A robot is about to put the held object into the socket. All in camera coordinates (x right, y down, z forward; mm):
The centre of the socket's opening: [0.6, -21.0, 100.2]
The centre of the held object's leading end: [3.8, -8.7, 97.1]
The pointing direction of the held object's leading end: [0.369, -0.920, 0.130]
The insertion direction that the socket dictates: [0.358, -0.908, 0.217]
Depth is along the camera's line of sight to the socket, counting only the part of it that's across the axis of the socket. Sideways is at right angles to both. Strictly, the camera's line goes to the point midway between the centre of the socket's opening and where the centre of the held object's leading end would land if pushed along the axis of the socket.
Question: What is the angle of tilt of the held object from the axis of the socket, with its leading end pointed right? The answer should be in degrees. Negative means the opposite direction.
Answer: 0

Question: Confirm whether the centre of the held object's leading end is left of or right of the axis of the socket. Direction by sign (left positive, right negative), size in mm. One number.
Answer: -8

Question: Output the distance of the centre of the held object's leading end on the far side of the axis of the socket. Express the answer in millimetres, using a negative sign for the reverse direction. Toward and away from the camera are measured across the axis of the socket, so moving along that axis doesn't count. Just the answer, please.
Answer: -1

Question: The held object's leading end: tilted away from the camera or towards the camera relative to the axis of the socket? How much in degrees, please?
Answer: towards, 5°
